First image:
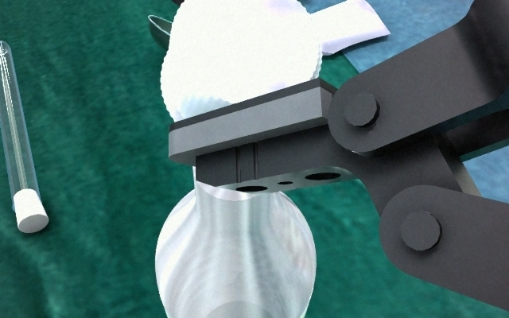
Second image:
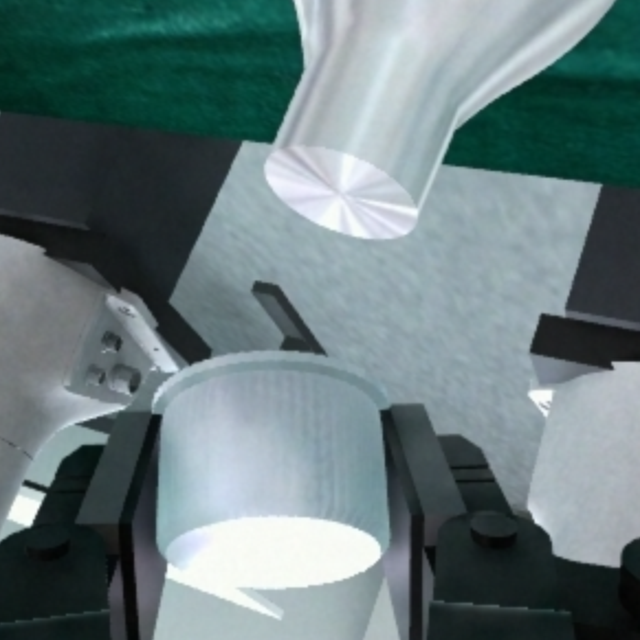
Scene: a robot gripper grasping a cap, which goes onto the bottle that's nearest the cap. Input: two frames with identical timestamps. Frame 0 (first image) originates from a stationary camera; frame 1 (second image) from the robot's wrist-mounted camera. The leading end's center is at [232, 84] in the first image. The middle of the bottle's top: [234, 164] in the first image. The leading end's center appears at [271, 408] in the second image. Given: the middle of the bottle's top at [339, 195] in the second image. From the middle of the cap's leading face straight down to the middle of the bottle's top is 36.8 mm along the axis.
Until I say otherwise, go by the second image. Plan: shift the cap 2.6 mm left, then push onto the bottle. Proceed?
No. Swing the cap's tail end 20 degrees left and 14 degrees away from the camera, pivoting on its leading end. Then make that move, and guide it straight on.
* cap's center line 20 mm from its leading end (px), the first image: [248, 44]
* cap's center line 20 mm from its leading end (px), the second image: [273, 540]
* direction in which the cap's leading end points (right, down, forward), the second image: [-0.01, -0.83, 0.56]
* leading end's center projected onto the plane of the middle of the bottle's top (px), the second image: [355, 200]
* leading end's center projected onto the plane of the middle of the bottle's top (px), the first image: [235, 171]
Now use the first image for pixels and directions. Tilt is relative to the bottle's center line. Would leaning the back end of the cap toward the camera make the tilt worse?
Yes
